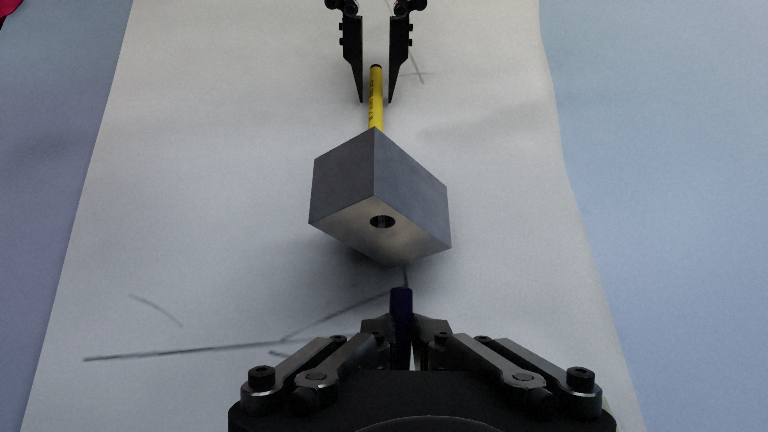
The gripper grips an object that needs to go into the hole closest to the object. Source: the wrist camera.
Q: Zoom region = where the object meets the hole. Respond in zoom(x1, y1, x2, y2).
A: zoom(300, 160, 510, 370)
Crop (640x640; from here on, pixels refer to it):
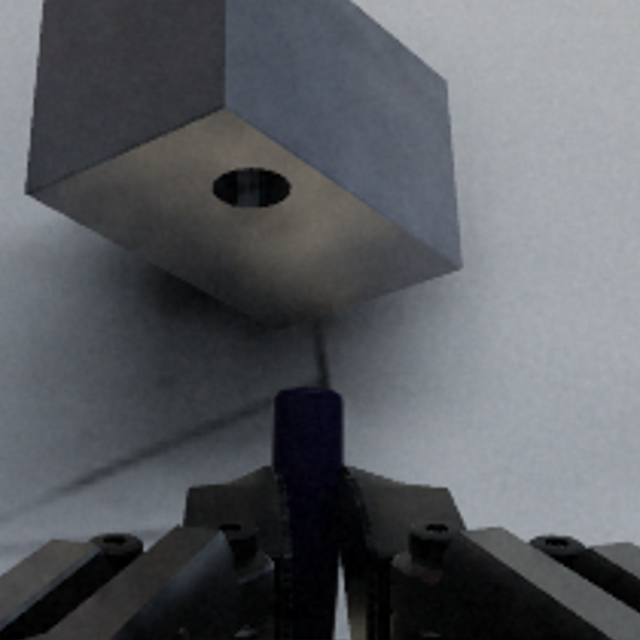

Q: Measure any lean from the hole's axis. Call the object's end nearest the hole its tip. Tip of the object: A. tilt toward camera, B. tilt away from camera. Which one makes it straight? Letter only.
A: B

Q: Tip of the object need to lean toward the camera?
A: No

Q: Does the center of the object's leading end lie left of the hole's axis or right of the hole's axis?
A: Right

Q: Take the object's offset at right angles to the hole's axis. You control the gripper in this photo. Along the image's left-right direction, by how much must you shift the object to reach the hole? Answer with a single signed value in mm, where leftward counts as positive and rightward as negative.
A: +8.8 mm

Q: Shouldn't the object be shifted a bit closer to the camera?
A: Yes

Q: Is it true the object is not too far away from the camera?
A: No

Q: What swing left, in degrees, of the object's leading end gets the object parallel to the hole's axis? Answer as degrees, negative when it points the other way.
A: 2

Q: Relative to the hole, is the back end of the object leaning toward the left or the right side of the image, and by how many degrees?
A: Toward the left side, 2 degrees
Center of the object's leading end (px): [308, 394]
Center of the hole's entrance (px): [251, 188]
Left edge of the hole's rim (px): [211, 189]
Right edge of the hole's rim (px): [291, 188]

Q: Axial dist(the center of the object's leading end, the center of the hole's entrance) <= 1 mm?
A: No
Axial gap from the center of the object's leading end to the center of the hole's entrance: 34.1 mm
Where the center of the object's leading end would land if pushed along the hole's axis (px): [304, 205]
